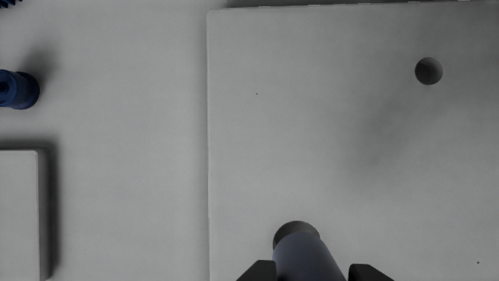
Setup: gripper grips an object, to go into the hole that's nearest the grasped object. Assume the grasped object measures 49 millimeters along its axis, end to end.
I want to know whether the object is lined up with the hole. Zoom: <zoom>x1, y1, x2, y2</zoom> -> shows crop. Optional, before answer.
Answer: <zoom>230, 161, 350, 281</zoom>
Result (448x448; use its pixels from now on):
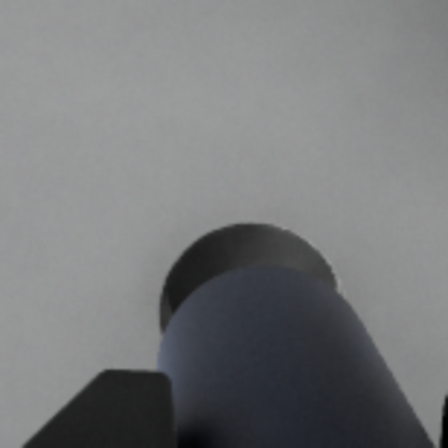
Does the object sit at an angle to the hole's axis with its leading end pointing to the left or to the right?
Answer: Left
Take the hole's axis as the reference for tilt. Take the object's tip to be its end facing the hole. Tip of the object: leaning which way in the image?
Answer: Left
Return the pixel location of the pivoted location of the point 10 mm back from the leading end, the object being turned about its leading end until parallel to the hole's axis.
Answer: x=267, y=410
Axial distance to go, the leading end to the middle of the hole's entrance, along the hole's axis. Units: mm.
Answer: Can't tell exactly when looking along the axis: probably 21 to 39 mm. A look from the side would help.
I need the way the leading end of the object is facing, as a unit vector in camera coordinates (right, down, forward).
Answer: [0.02, 0.00, 1.00]
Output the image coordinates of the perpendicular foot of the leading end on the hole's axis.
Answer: x=257, y=421
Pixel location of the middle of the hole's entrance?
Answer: x=252, y=315
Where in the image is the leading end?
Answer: x=265, y=372
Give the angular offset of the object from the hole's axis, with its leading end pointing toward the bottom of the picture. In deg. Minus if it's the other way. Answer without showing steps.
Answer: 1
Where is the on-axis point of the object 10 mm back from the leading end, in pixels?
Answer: x=277, y=407
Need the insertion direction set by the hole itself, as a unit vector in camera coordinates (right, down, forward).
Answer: [0.09, -0.02, 1.00]
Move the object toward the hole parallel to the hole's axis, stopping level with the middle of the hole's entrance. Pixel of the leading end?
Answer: x=258, y=275
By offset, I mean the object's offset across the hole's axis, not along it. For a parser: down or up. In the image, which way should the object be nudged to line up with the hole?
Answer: down
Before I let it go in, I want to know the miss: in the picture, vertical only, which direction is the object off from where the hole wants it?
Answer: Up
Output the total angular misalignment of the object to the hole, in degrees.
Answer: 4
